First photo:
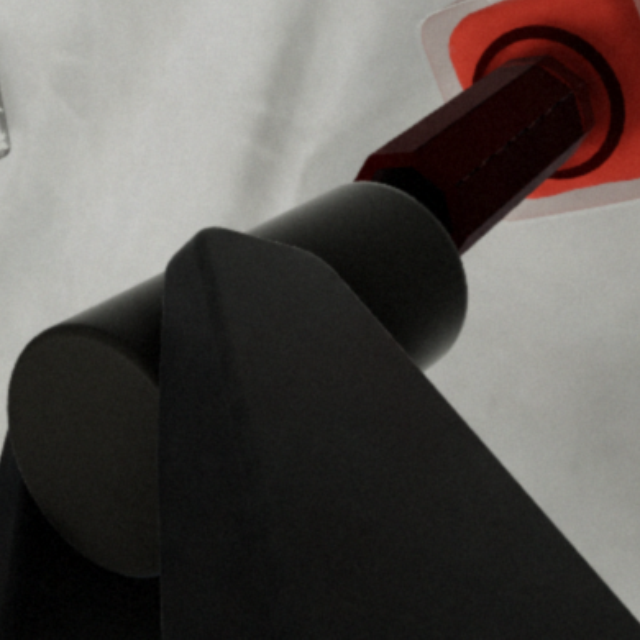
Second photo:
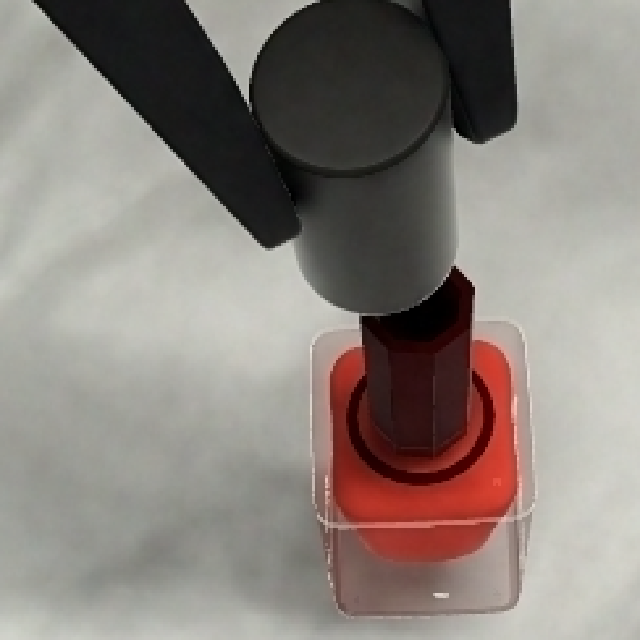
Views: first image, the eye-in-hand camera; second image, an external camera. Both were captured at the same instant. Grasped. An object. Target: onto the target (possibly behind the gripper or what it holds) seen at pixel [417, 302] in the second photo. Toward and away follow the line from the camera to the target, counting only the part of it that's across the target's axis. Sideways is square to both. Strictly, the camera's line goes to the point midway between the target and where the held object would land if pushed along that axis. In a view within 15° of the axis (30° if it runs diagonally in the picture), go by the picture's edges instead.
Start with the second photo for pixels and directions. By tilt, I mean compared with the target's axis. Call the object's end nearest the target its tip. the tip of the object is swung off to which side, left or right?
right
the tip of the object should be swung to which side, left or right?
left
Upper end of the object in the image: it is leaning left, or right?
left
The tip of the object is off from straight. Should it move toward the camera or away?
toward
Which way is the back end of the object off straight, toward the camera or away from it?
Toward the camera, by 6°.
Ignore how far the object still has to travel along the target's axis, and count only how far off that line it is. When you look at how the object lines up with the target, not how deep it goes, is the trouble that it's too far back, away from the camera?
Yes
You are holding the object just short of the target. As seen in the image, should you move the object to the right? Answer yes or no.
Yes
